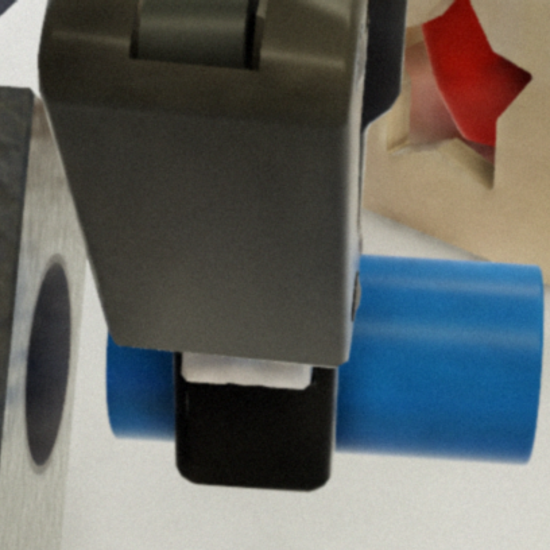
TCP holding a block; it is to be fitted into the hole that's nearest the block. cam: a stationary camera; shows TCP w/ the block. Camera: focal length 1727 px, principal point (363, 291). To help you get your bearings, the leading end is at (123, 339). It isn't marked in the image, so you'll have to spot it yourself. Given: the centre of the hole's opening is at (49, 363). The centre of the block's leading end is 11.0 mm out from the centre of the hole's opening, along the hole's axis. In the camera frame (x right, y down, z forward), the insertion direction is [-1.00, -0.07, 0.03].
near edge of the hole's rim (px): (27, 363)
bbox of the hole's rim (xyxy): [25, 262, 70, 465]
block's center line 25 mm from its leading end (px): (293, 350)
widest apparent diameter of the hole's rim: 204 px
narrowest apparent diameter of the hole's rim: 42 px
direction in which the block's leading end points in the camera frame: [-1.00, -0.06, 0.02]
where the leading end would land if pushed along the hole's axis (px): (48, 333)

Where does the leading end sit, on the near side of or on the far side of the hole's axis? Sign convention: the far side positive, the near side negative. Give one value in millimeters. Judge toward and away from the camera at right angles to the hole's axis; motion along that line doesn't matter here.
-2.3

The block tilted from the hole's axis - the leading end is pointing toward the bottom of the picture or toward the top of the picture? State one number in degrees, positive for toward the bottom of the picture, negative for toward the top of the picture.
1

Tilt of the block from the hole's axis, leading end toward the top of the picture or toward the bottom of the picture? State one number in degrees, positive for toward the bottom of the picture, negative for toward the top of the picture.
1
